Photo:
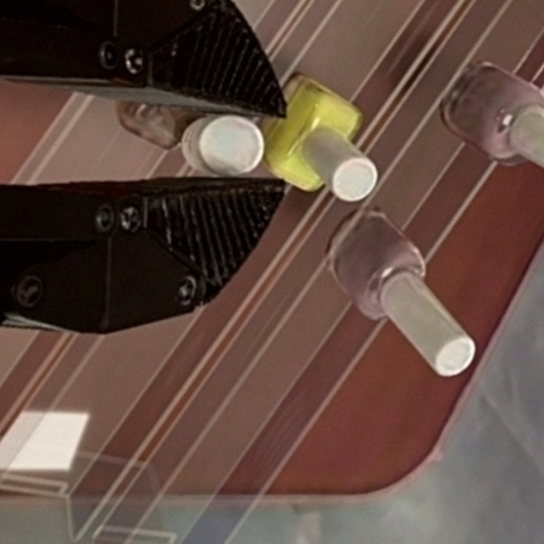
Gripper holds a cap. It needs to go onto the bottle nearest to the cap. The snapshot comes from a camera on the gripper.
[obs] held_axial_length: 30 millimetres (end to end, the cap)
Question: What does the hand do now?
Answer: Swing the cap's tail end 20° down in the image, pivoting on its leading end. Move the cap 1.1 mm left and 3.3 mm down in the image. Then slide it straight on.
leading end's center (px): (212, 145)
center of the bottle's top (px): (194, 130)
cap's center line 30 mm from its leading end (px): (231, 145)
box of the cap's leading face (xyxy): [181, 117, 242, 174]
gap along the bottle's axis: 23.6 mm
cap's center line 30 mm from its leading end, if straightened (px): (238, 185)
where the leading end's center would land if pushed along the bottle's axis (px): (195, 120)
